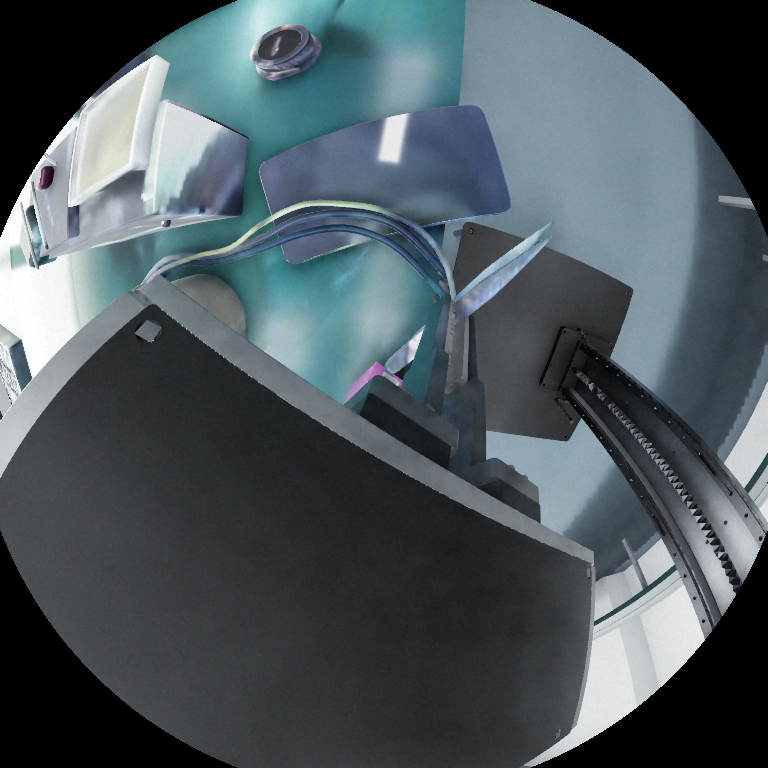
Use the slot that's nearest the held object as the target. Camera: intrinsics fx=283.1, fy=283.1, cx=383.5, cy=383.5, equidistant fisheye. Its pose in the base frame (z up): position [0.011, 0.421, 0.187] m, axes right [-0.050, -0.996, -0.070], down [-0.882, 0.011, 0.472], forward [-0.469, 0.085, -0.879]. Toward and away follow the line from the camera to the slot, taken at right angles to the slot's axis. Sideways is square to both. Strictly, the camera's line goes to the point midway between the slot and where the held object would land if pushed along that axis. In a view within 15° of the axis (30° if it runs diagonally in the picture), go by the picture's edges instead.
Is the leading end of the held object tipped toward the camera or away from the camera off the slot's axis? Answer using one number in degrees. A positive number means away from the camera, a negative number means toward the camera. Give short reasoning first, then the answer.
If it were straight, the held object would be seen about 45° from end-on
It's seen about 47° from end-on
Its tail end leans 47 - 45 = 2° away from the camera, so its leading end points toward the camera
Final answer: -2

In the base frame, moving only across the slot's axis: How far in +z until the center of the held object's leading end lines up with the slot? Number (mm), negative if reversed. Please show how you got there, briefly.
Move down in the image ≈ 6.2 mm, along [-0.71, -0.63, 0.31]
Move away from the camera ≈ -1.9 mm, along [0.07, -0.50, -0.86]
z: 6.2 × 0.31 + -1.9 × -0.86 = 3.6 mm
Final answer: 3.6

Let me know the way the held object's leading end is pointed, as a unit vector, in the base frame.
[-0.70, 0.61, -0.37]

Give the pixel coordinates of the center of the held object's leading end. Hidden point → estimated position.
(387, 370)

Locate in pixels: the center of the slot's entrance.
(390, 380)

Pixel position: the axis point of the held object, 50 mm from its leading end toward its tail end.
(437, 326)

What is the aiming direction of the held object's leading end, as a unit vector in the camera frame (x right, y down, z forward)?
[-0.54, 0.45, 0.71]

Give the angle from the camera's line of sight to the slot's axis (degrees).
45°

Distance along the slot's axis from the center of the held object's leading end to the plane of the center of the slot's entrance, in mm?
1.9 mm

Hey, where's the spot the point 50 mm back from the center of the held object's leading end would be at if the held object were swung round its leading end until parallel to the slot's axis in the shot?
(436, 328)
